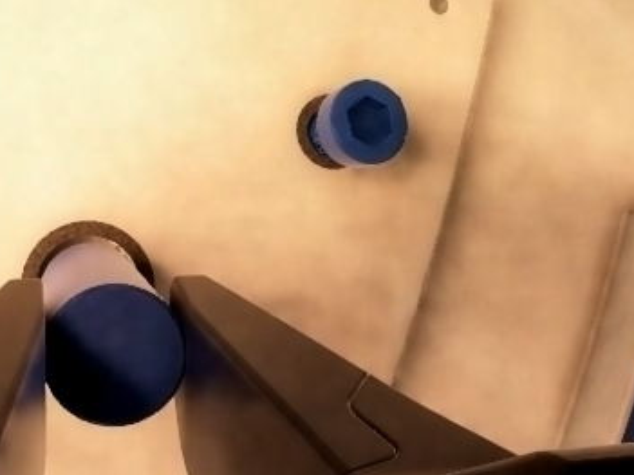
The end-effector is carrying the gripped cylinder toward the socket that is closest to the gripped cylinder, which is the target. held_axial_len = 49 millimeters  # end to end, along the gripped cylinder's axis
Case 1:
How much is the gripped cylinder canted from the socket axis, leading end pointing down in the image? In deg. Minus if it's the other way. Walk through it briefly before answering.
Leading end at (89, 292)
30 mm back along its center line: (103, 325)
If it were straight, that would be at (99, 307)
The difference has a component of 17.5 px down in the image
At about 7.79 px/mm, that's 17.5 / 7.79 = 2.2 mm
Its rear end leans asin(2.2 / 30) = 4° that way, so its leading end points up in the image
Final answer: -4
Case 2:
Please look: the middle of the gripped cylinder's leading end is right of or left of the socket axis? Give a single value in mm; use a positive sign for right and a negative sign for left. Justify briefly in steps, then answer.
Leading end at (89, 292), socket at (88, 288)
Gap along the axis ≈ 3.0 mm
Pushed straight in, it lands at (89, 290)
Its miss has a component of 1.0 px right
Scale that way ≈ 6.1 px/mm
Offset = 1.0 / 6.1 = 0.2 mm
Final answer: +0.2
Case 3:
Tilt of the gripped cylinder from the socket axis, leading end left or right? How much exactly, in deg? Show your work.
Leading end at (89, 292)
30 mm back along its center line: (103, 325)
If it were straight, that would be at (99, 307)
The difference has a component of 5.0 px right
At about 7.79 px/mm, that's 5.0 / 7.79 = 0.6 mm
Its rear end leans asin(0.6 / 30) = 1° that way, so its leading end points left
Final answer: 1 degree left
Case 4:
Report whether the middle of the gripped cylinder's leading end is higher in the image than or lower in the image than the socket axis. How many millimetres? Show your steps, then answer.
Leading end at (89, 292), socket at (88, 288)
Gap along the axis ≈ 3.0 mm
Pushed straight in, it lands at (89, 290)
Its miss has a component of 2.7 px down in the image
Scale that way ≈ 6.1 px/mm
Offset = 2.7 / 6.1 = 0.4 mm
Final answer: 0.4 mm lower
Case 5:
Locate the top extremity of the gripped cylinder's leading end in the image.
(90, 242)
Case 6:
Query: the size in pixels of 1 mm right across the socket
6.1
